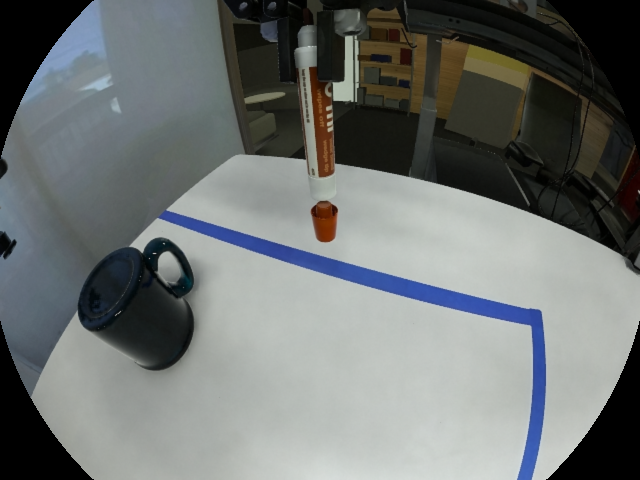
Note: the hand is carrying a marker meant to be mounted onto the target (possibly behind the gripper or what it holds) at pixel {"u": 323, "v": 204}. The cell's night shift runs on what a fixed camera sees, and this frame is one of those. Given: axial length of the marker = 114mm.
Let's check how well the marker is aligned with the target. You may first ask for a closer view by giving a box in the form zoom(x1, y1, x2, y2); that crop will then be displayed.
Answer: zoom(280, 140, 380, 240)
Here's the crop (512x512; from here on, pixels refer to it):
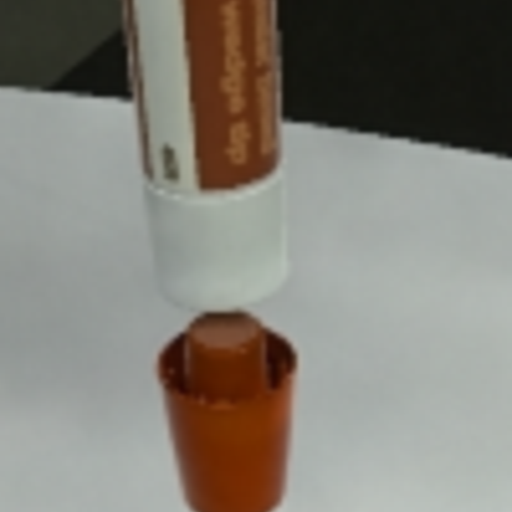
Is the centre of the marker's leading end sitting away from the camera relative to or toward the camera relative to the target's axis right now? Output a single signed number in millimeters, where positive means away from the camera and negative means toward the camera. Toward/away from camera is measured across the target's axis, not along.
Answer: 8.5
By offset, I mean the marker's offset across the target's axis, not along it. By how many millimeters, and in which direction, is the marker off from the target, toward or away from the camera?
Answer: 8.5 mm away from the camera
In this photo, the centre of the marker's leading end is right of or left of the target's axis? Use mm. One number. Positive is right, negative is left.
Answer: -0.2
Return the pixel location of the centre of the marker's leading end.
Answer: (220, 275)
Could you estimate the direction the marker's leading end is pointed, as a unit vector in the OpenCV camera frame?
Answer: [0.07, 0.71, 0.70]
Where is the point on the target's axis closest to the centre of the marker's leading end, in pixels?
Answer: (223, 312)
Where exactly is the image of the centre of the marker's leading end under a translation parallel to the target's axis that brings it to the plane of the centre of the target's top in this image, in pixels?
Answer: (221, 290)
